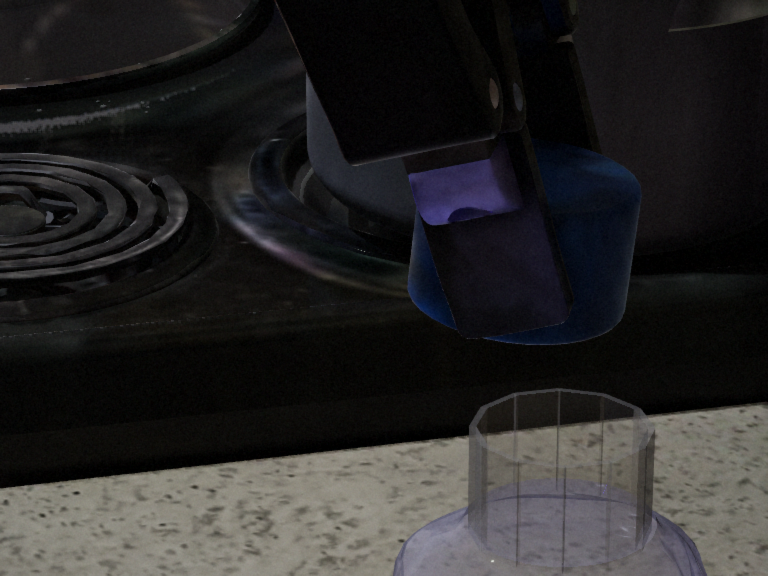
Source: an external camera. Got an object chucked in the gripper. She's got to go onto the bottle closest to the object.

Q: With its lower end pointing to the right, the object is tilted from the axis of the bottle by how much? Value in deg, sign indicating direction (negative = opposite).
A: -6
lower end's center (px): (514, 302)
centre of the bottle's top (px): (561, 427)
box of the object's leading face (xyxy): [406, 260, 622, 347]
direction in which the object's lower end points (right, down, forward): [-0.10, 0.92, 0.39]
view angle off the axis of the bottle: 65 deg
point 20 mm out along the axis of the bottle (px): (564, 333)
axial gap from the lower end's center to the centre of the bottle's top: 26.7 mm
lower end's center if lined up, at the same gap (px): (564, 301)
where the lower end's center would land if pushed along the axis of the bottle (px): (512, 428)
